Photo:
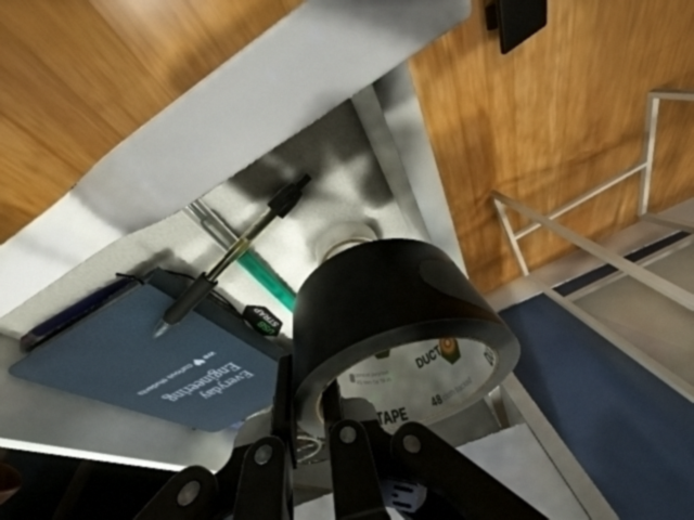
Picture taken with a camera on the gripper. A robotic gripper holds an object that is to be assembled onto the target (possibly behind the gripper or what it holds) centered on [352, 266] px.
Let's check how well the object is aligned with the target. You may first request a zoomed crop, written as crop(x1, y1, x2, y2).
crop(240, 210, 530, 500)
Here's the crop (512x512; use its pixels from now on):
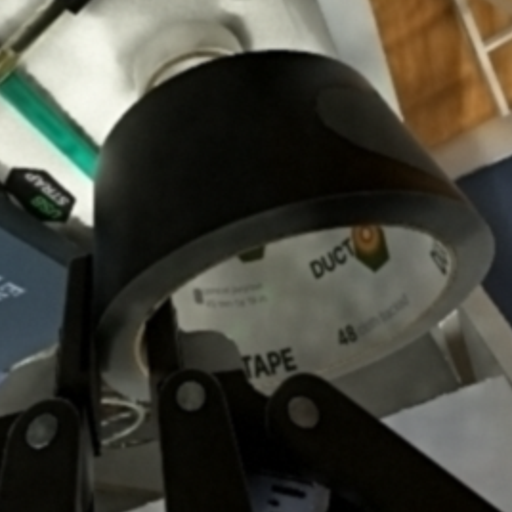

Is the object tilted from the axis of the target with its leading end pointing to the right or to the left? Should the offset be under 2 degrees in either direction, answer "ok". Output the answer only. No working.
ok
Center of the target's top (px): [198, 99]
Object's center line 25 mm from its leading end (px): [267, 236]

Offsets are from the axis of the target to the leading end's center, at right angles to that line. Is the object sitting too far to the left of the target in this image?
No

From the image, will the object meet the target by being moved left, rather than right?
Yes
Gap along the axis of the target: 39.1 mm
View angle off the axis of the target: 41 degrees
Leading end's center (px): [243, 170]
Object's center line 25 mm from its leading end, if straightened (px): [268, 236]
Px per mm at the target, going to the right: 2.5
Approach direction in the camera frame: [-0.19, -0.61, 0.77]
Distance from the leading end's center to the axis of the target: 7.2 mm
